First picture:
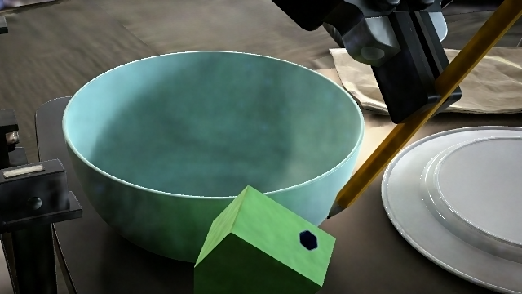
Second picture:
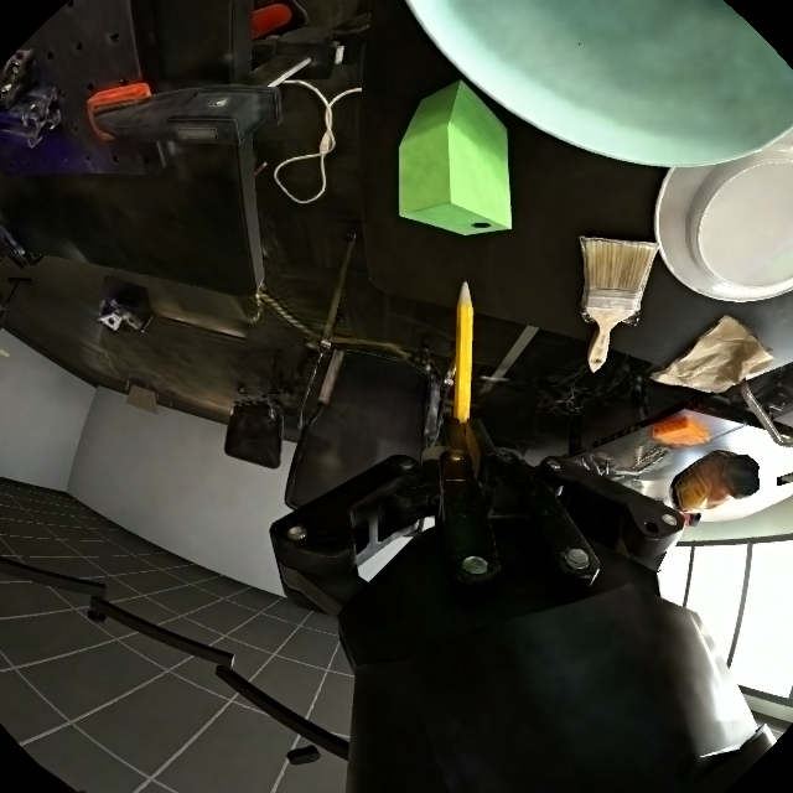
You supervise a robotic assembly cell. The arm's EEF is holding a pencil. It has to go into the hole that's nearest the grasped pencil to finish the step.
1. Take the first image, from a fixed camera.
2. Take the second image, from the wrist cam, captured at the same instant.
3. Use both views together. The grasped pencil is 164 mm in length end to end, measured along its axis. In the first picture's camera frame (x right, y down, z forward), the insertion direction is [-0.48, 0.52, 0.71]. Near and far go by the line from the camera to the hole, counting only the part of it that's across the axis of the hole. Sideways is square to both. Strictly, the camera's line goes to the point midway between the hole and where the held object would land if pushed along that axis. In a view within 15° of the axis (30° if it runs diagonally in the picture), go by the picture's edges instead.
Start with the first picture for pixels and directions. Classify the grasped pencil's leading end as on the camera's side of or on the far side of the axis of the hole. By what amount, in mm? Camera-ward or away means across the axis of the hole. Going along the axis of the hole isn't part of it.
camera's side, 7.9 mm
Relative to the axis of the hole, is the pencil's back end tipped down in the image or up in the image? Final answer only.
up
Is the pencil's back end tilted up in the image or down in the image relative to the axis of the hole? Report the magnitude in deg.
up, 5°
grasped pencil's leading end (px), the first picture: (327, 218)
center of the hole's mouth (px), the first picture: (308, 240)
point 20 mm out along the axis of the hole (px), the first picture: (332, 219)
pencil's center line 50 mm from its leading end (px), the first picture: (387, 150)
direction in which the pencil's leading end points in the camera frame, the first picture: [-0.43, 0.59, 0.69]
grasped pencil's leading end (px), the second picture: (465, 277)
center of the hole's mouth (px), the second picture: (480, 225)
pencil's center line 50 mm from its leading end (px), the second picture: (462, 381)
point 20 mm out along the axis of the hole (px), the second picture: (481, 265)
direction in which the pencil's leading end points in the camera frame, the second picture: [0.02, -0.99, -0.12]
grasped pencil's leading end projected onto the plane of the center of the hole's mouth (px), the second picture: (464, 225)
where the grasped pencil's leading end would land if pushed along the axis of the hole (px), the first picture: (296, 245)
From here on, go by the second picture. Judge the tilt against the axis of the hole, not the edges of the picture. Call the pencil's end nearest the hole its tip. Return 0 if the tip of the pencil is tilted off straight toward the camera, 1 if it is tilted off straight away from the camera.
1
